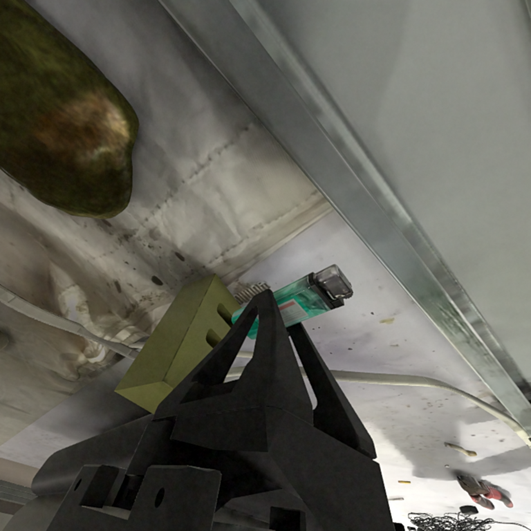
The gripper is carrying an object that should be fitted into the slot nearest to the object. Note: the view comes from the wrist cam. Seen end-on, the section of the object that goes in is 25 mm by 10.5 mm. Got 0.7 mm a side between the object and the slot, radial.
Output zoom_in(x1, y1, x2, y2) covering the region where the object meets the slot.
zoom_in(130, 230, 350, 450)
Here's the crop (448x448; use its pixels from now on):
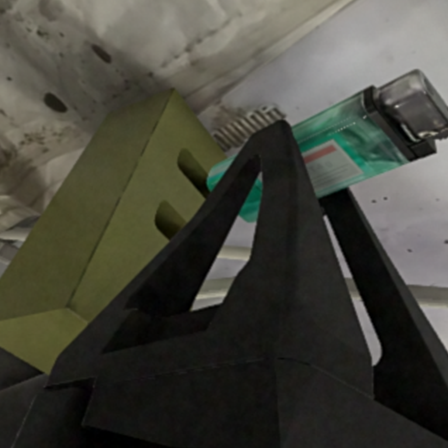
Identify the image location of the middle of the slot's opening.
x=178, y=230
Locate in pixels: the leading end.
x=231, y=195
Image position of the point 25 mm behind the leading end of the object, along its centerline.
x=285, y=171
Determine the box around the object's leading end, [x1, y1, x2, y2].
[205, 166, 255, 223]
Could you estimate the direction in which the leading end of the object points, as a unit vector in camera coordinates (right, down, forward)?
[-0.75, 0.45, 0.48]
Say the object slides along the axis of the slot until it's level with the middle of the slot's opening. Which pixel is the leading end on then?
x=173, y=211
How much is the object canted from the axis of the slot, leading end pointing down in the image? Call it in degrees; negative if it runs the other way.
6.2
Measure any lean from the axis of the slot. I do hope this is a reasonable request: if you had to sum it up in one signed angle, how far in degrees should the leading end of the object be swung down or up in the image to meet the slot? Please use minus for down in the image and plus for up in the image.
+6.2°
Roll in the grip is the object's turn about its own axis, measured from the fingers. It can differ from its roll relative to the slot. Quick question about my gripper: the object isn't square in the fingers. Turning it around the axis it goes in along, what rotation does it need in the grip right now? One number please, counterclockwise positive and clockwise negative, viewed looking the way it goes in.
6.0°
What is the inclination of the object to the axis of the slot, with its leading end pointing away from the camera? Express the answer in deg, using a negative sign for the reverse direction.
12.3
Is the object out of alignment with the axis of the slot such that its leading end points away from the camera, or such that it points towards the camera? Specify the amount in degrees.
away, 12.3°
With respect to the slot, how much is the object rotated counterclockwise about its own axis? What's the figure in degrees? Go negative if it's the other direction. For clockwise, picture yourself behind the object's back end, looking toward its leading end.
-2.9
